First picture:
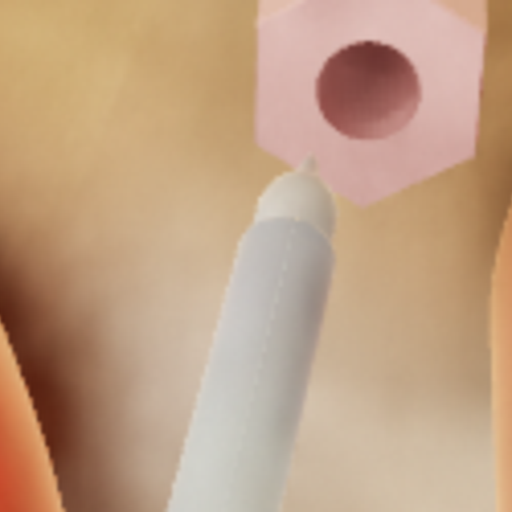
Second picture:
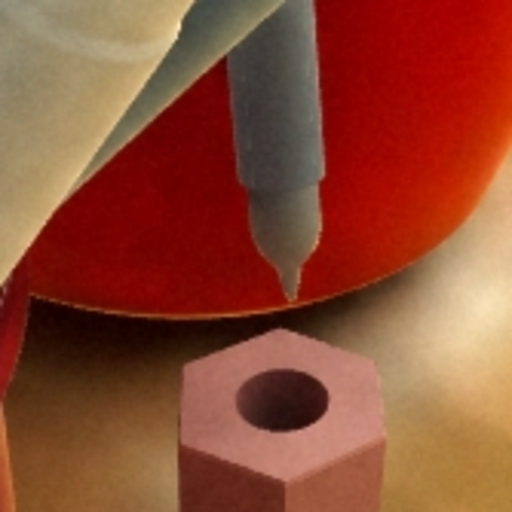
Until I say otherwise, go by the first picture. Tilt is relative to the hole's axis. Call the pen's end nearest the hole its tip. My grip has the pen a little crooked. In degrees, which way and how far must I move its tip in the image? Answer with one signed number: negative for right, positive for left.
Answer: 6°
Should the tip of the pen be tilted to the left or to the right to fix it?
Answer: The tip should be tilted to the left.
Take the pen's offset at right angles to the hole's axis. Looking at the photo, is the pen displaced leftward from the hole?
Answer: Yes
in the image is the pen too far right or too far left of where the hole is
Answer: too far left
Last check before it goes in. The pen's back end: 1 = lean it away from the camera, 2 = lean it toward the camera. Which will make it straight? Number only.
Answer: 2
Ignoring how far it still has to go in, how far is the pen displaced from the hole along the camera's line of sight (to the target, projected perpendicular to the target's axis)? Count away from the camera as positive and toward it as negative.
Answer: +1.8 mm
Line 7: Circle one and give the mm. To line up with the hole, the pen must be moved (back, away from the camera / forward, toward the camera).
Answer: Forward, toward the camera, 1.8 mm
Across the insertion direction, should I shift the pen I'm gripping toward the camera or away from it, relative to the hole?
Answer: I should shift it toward the camera.
